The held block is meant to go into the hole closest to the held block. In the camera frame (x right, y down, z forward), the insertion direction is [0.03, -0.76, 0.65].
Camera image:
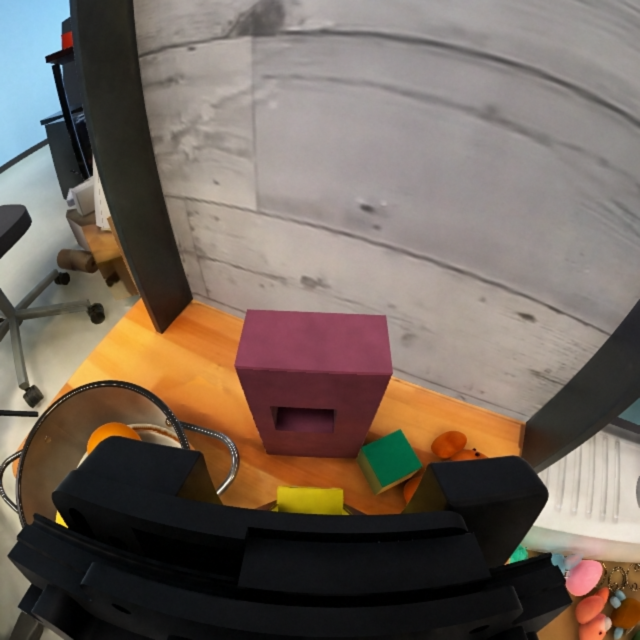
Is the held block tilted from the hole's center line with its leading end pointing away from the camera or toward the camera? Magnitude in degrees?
13 degrees toward

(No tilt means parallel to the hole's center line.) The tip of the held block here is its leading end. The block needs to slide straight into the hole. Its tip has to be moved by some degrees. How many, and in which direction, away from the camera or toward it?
13 degrees, away from the camera.

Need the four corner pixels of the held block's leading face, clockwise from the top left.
(277, 486), (284, 484), (340, 487), (344, 489)

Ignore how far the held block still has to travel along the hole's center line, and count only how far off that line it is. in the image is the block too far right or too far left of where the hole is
too far right

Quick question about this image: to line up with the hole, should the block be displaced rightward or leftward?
It should be displaced leftward.

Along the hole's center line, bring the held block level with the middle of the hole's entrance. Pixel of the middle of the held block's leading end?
(314, 423)

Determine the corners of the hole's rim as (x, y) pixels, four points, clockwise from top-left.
(269, 406), (337, 409), (333, 433), (275, 430)

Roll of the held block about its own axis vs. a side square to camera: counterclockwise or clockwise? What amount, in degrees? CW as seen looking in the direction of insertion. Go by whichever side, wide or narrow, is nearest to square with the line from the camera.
2 degrees counterclockwise

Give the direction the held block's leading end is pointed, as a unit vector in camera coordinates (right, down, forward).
[0.04, -0.88, 0.46]

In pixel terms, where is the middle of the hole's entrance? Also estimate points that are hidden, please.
(304, 421)

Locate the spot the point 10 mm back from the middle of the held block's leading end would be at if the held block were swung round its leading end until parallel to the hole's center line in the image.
(310, 507)
